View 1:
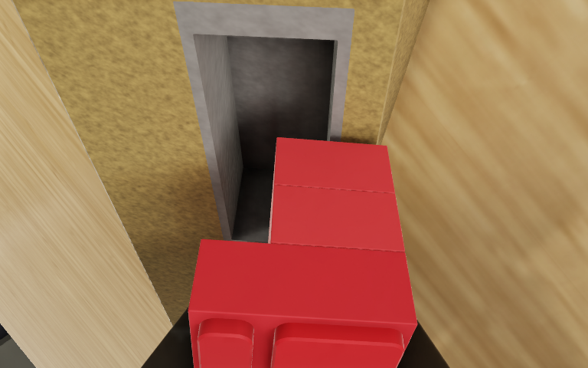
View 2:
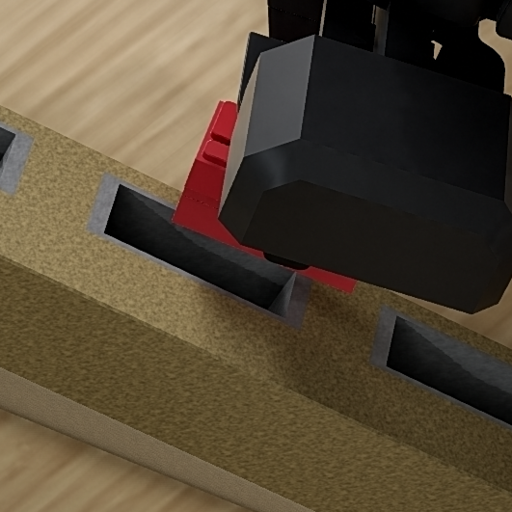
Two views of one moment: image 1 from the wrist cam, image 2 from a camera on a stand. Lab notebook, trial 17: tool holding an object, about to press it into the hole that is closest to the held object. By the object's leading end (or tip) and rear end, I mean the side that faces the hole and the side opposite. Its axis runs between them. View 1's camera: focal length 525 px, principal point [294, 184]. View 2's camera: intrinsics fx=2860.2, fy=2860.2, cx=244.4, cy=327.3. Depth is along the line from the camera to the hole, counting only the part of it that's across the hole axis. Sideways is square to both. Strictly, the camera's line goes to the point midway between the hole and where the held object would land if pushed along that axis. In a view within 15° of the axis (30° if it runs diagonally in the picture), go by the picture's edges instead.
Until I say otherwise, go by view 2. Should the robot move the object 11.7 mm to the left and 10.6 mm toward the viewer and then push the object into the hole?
No. Swing the object's rear end 9° to the right, pivoting on its leading end. Twist it 5° anticlockwise, as seen from its rear end. Then make that move, and push it straight in.
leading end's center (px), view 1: [313, 246]
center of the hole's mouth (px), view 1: [271, 164]
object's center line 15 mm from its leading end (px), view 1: [314, 322]
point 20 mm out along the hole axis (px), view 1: [258, 276]
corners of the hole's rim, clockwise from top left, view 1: [192, 33], [338, 40], [321, 245], [231, 239]
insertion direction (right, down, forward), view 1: [0.07, -0.80, 0.59]
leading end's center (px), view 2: [268, 238]
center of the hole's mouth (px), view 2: [202, 250]
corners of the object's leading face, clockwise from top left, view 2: [187, 182], [364, 254], [350, 294], [171, 221]
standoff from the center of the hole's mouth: 6.7 mm
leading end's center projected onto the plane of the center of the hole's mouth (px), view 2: [257, 253]
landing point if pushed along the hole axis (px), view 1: [315, 214]
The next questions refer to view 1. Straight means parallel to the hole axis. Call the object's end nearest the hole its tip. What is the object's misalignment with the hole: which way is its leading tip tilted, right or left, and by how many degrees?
Left, 3 degrees
